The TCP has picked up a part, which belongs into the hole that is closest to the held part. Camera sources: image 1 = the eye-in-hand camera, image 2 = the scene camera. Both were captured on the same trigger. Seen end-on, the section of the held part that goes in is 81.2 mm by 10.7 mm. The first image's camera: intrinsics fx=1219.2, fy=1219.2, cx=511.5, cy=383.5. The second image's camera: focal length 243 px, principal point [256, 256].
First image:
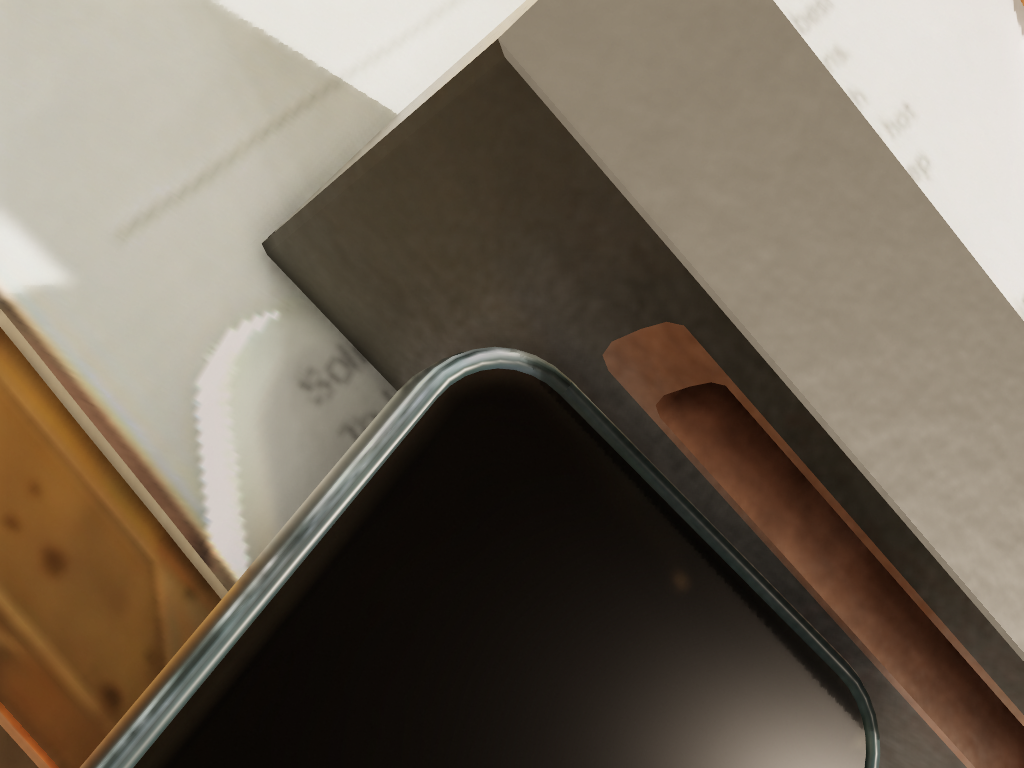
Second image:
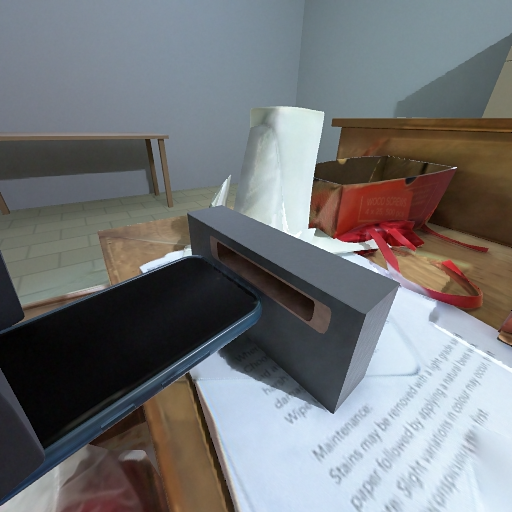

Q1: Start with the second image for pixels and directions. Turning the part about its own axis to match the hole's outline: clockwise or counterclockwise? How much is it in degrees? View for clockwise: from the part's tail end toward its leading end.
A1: 0°
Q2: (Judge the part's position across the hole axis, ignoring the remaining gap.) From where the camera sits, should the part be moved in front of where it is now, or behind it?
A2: in front
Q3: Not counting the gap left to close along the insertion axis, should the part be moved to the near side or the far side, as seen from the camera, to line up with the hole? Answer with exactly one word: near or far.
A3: near
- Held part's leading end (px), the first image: [696, 524]
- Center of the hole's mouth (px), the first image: [895, 632]
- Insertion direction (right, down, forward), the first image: [0.57, -0.68, 0.46]
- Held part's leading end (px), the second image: [229, 277]
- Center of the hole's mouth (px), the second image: [256, 275]
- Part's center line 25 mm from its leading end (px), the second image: [197, 294]
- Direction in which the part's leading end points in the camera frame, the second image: [0.73, -0.36, 0.58]
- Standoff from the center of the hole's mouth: 3 mm
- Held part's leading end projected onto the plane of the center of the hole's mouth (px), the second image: [232, 276]
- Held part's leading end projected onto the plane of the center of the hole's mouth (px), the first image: [708, 507]
